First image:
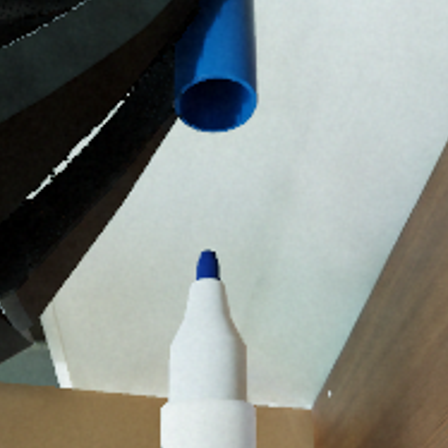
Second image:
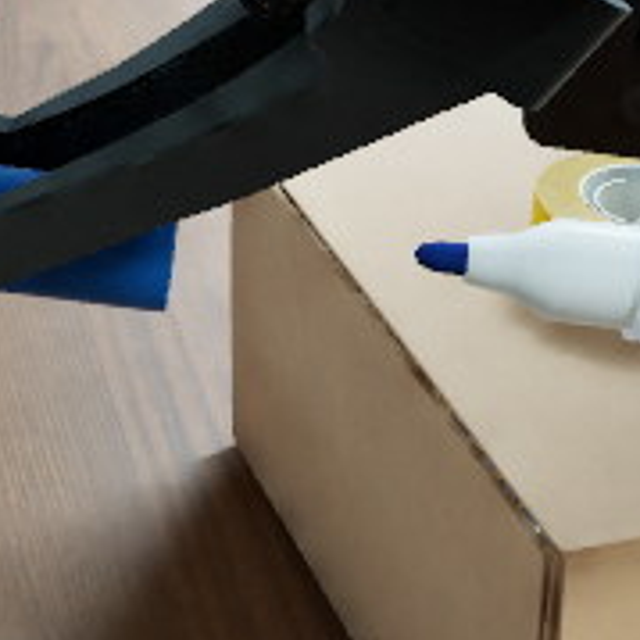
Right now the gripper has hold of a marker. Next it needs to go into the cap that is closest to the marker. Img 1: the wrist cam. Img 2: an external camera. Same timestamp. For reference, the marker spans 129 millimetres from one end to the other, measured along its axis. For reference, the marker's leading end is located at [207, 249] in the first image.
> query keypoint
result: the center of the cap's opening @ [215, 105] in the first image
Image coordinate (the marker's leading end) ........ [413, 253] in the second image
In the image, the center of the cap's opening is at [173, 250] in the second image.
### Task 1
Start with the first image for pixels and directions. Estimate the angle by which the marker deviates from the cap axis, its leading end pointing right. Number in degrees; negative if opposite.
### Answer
1
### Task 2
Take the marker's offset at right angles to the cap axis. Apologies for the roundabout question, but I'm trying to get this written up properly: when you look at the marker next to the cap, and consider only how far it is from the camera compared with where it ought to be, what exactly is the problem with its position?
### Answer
It's too close to the camera
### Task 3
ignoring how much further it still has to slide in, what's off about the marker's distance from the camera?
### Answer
it's too close
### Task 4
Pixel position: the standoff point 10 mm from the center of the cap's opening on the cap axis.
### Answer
[216, 156]
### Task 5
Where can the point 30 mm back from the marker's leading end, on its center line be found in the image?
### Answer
[208, 422]
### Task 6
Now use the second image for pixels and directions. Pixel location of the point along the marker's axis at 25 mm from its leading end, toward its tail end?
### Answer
[612, 275]
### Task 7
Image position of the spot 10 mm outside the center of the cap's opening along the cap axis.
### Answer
[255, 260]
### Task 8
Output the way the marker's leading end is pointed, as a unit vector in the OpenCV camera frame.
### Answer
[-0.99, -0.11, -0.06]
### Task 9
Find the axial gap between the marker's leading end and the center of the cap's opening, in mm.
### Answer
29 mm
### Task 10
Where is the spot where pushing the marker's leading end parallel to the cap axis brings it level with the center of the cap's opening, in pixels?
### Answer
[176, 224]
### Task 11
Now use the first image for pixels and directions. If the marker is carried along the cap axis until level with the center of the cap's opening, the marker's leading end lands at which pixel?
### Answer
[206, 93]
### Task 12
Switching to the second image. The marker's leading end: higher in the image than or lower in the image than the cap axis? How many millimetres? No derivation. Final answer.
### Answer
Higher, 3 mm
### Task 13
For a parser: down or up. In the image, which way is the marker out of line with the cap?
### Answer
up
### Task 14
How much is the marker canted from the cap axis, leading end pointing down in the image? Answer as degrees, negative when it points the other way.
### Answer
1
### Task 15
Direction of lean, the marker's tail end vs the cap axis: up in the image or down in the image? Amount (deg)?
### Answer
Up, 1 deg
